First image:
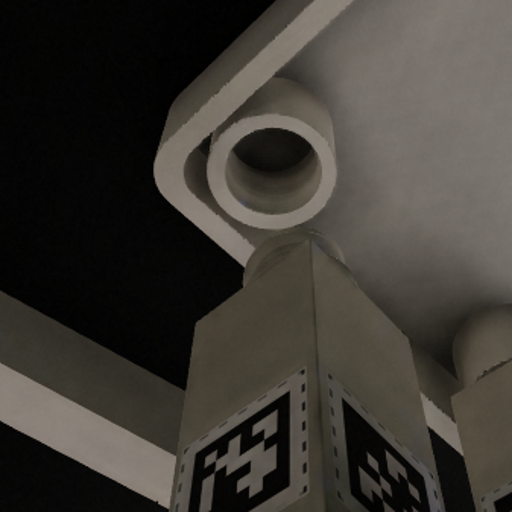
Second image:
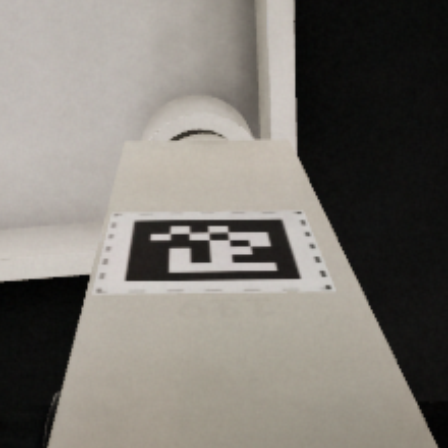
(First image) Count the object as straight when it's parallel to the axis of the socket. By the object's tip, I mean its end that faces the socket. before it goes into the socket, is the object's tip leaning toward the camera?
no

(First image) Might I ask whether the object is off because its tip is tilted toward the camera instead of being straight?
No

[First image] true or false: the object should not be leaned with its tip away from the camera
true

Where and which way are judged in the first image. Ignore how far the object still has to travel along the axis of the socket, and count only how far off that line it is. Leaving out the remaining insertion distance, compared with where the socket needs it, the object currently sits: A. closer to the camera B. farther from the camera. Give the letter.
B

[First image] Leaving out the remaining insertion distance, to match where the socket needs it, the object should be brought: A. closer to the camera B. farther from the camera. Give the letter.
A

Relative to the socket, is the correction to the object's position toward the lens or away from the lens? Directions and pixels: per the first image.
Toward the lens

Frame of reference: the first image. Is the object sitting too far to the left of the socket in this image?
No

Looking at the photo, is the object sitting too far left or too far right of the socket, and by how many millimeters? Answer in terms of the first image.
Too far right, 6.3 mm

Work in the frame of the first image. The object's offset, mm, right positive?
6.3 mm
